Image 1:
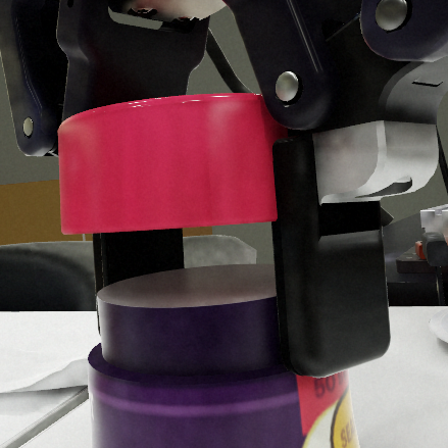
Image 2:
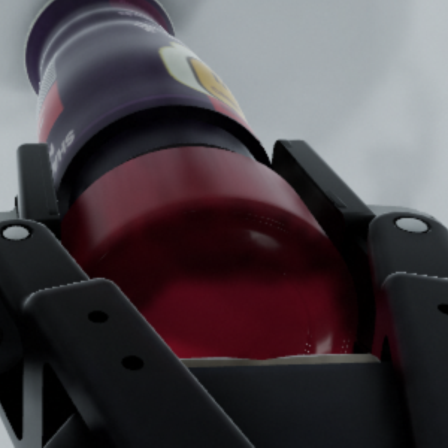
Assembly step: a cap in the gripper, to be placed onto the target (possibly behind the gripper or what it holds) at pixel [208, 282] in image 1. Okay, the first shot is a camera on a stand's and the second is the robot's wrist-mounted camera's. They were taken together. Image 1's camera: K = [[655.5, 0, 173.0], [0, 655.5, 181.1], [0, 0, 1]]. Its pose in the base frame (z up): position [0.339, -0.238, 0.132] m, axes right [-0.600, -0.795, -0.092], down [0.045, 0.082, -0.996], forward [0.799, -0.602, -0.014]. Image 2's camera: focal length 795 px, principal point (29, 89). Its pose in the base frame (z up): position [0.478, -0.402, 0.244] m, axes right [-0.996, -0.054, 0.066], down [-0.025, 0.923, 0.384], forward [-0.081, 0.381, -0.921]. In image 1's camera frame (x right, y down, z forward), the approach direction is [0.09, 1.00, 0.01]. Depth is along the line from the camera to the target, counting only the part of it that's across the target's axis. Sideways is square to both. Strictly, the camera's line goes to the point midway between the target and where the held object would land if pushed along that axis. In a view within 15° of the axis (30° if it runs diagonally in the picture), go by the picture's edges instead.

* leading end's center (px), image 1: (195, 225)
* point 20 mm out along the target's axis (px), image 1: (198, 176)
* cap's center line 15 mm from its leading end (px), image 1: (190, 146)
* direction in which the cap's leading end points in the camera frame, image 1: [0.07, 1.00, -0.06]
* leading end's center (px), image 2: (182, 270)
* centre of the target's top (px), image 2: (178, 237)
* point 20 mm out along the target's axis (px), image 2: (205, 299)
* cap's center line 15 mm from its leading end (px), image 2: (201, 318)
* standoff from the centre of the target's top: 10.9 mm
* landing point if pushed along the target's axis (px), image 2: (169, 238)
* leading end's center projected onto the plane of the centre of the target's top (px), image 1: (201, 281)
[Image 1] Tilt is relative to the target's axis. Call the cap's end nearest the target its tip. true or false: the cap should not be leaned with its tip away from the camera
false
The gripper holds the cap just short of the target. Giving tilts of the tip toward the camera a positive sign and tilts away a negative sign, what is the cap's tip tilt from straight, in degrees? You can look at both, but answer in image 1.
+4.1°
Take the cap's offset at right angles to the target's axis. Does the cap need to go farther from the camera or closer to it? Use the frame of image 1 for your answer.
Closer to the camera, by 1.3 mm.
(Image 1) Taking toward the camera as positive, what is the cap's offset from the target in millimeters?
-1.3 mm
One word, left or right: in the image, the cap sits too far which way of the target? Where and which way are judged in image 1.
left
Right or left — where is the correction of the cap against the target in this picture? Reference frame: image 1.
Right
